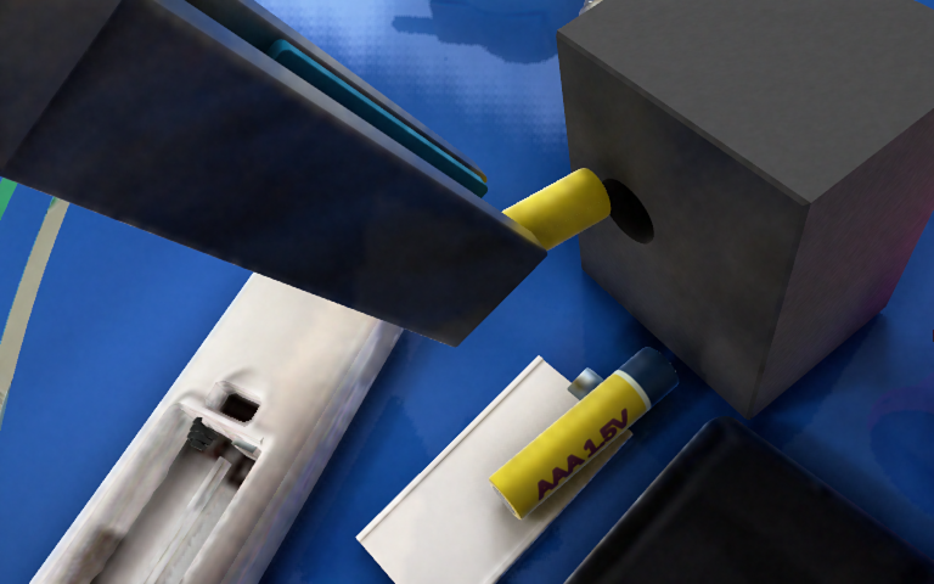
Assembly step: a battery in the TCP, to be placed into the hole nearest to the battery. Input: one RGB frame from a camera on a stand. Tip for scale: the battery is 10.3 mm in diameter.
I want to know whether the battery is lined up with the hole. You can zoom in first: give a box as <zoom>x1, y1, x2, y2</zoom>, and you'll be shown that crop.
<zoom>470, 70, 720, 320</zoom>
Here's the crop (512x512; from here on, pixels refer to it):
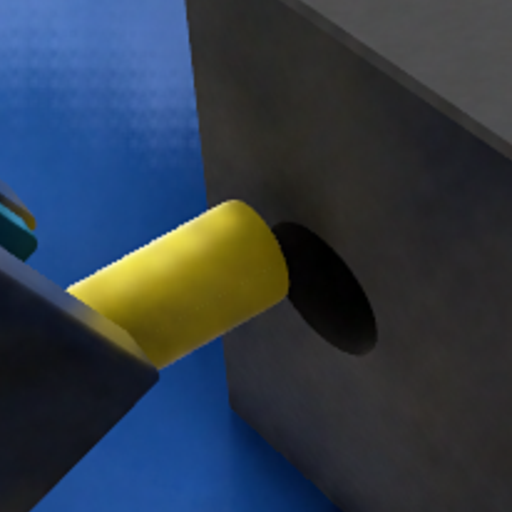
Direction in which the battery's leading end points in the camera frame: [0.86, -0.48, 0.19]
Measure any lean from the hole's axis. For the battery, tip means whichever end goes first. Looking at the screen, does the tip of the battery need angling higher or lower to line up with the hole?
Higher
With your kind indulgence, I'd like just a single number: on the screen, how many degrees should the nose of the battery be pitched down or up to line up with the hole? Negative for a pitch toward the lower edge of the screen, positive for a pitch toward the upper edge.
+6°
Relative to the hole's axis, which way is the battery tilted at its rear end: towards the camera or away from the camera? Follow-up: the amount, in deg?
0°
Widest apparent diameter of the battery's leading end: 113 px
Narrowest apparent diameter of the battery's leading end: 45 px
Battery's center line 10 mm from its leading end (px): (166, 300)
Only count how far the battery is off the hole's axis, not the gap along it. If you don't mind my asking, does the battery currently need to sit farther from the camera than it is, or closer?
farther
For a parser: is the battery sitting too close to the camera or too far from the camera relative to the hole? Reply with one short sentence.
It is too close to the camera.
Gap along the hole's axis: 3.9 mm
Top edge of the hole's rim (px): (274, 224)
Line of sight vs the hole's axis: 66°
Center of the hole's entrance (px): (321, 289)
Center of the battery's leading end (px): (258, 248)
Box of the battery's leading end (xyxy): [225, 197, 292, 299]
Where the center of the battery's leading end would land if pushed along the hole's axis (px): (291, 225)
